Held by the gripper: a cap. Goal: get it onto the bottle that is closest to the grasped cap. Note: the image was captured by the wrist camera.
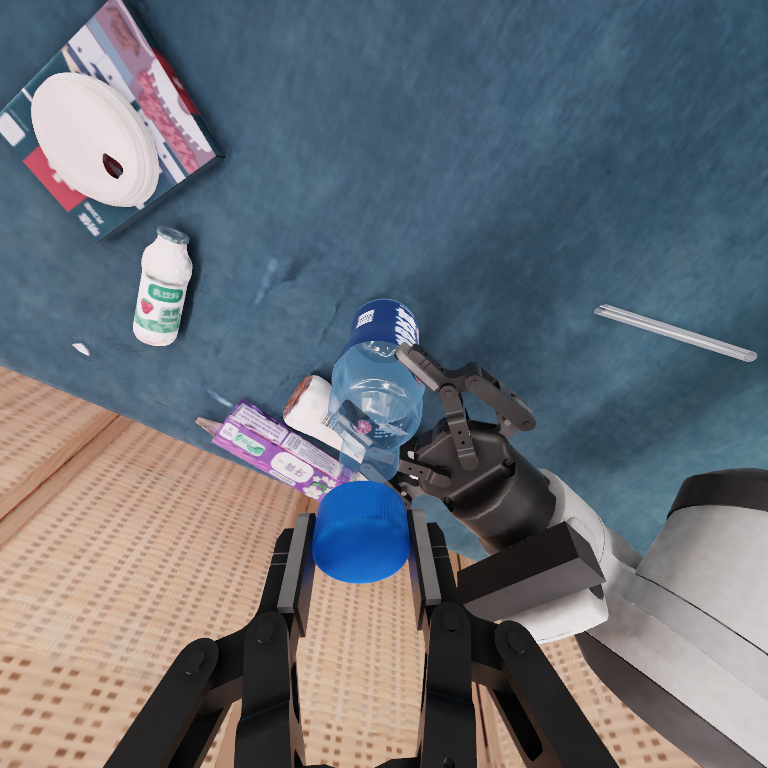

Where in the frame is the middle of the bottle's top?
[368, 464]
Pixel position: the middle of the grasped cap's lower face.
[362, 514]
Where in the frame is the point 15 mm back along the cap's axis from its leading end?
[361, 542]
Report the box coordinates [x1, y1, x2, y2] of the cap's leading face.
[317, 480, 405, 544]
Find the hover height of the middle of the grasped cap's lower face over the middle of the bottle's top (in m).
0.0346
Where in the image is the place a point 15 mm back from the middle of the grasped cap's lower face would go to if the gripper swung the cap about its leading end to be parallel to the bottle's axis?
[358, 546]
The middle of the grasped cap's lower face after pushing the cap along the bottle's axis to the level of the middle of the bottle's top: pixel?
[368, 458]
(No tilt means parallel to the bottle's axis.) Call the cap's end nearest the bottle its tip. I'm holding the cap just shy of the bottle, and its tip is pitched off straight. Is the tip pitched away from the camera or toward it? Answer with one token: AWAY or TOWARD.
AWAY
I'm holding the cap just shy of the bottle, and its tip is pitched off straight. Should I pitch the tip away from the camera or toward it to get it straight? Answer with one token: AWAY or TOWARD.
TOWARD
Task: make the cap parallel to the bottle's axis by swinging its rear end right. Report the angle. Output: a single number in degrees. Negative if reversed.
-5
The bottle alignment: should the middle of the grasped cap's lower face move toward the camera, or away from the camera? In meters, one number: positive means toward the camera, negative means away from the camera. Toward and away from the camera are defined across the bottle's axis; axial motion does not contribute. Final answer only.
-0.0054
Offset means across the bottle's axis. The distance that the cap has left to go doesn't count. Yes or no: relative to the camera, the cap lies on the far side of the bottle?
No
